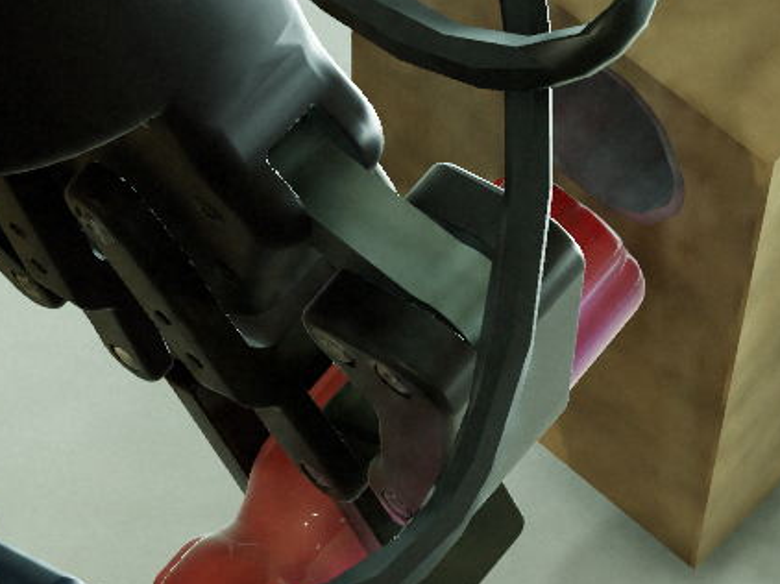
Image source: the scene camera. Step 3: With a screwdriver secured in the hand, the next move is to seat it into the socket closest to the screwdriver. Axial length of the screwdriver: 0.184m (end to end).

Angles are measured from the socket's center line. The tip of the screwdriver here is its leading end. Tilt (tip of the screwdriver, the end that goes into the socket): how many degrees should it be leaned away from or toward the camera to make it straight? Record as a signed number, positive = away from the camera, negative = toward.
9°
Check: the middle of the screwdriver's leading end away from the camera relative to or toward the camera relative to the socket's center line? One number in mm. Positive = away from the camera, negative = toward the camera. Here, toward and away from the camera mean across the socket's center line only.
+10.3
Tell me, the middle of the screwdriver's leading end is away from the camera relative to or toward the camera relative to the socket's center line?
away
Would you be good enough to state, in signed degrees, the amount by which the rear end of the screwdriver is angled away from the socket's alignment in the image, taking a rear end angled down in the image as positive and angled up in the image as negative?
+7°
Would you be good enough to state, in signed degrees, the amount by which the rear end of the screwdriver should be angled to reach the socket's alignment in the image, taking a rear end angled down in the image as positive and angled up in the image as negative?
-7°
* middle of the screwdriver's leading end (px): (581, 226)
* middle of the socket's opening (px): (593, 128)
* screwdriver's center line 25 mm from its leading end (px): (478, 344)
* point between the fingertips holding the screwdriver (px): (384, 518)
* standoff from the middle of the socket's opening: 7.6 mm
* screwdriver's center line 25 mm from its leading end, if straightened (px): (470, 325)
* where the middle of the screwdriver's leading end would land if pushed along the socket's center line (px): (613, 197)
